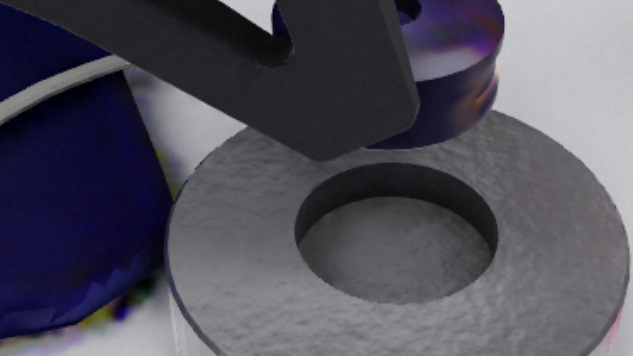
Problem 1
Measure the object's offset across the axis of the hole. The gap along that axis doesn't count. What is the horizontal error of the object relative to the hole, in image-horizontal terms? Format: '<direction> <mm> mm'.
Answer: left 2 mm
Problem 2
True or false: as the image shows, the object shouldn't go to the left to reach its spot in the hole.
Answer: True
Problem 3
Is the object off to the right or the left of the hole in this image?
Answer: The left
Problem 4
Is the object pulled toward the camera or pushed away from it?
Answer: pulled
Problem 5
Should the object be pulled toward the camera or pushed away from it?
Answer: pushed
